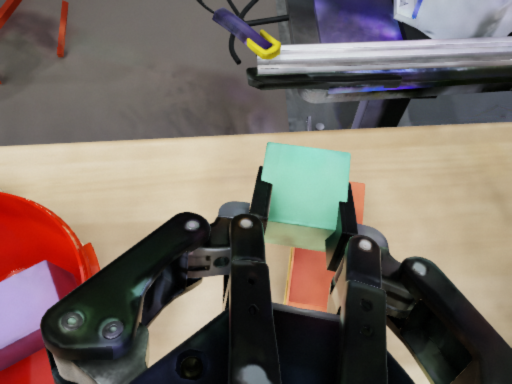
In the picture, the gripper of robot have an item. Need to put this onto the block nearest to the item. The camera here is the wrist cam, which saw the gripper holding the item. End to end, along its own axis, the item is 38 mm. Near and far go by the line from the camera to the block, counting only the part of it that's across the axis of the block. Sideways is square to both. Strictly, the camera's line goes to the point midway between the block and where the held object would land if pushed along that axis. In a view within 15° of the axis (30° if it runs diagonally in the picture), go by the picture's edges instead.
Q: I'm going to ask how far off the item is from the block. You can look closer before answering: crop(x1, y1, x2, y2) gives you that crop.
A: crop(150, 74, 460, 384)
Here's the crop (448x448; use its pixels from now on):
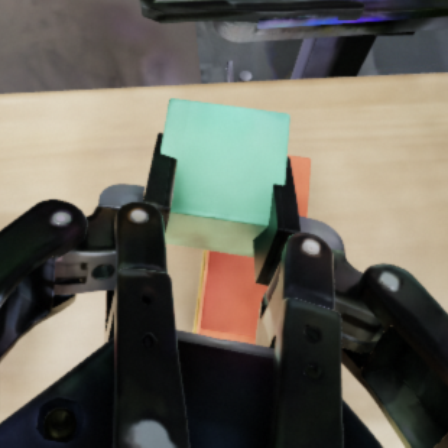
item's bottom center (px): (208, 201)
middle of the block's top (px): (259, 237)
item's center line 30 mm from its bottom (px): (219, 170)
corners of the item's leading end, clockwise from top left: (164, 147), (264, 162), (256, 258), (149, 242)
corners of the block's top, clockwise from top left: (224, 144), (311, 157), (301, 345), (199, 328)
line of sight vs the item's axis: 19°
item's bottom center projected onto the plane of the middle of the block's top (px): (203, 226)
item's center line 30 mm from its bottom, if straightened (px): (216, 163)
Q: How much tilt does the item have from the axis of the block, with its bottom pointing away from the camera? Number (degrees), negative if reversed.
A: 3
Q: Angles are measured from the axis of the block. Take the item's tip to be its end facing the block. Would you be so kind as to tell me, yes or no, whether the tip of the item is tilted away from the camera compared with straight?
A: Yes
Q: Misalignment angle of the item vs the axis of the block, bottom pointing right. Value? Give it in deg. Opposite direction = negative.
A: -3
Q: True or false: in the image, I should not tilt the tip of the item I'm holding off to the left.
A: True
